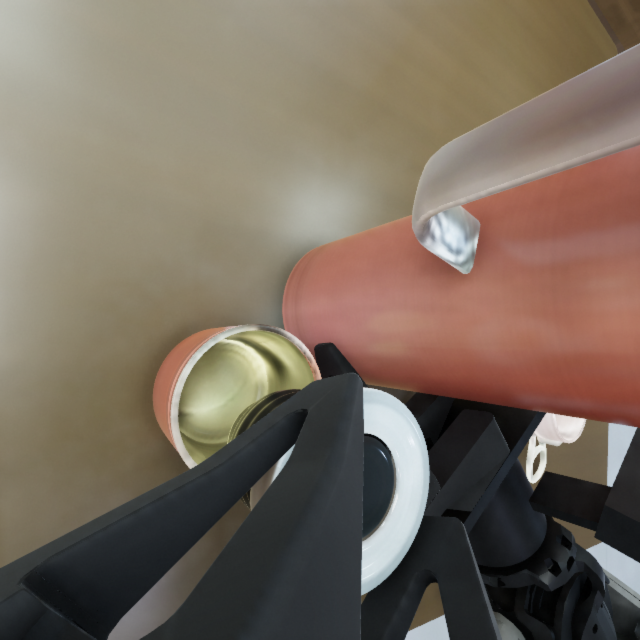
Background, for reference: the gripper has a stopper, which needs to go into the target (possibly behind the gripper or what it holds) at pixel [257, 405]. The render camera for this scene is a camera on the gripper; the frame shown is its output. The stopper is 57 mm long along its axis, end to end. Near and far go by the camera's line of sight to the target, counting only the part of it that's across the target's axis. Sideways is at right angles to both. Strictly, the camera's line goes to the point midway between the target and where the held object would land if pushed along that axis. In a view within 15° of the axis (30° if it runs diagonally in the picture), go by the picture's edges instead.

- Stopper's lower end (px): (267, 439)
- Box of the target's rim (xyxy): [178, 330, 319, 482]
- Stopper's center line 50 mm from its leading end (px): (347, 482)
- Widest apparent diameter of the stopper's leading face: 89 px
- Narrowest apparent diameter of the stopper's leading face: 73 px
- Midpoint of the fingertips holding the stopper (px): (391, 454)
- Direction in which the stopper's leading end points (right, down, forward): [-0.55, 0.05, 0.83]
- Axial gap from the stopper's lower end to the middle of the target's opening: 5 mm
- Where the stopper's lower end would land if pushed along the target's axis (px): (262, 436)

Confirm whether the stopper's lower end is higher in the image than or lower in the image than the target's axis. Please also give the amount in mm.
Lower, 10 mm

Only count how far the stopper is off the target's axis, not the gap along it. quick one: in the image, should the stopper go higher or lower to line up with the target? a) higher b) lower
a

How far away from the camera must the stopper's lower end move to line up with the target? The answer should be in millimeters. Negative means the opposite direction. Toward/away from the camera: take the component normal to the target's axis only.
-8

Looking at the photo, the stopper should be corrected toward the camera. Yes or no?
Yes
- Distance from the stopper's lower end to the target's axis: 13 mm
